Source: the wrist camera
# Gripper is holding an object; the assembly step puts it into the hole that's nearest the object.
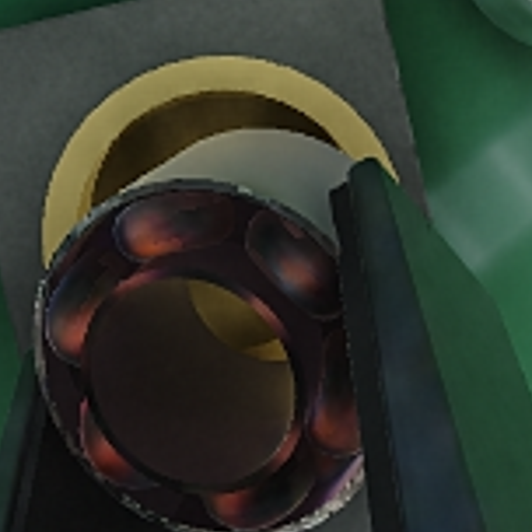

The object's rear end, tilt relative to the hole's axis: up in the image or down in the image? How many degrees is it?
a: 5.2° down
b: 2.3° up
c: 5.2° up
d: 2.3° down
a
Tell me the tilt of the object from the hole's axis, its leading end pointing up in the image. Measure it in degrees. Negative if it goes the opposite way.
5.2
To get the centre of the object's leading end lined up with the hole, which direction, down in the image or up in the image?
up
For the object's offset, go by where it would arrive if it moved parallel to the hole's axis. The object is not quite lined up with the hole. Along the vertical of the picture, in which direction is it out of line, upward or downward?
Downward
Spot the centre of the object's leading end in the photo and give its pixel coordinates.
(268, 276)
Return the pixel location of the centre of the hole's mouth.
(223, 238)
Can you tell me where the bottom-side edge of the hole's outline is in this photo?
(223, 385)
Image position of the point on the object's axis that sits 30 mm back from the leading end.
(207, 357)
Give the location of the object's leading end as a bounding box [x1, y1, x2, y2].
[128, 127, 422, 422]
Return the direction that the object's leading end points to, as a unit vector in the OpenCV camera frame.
[0.32, -0.13, 0.94]
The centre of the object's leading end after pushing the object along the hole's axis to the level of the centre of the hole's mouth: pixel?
(266, 265)
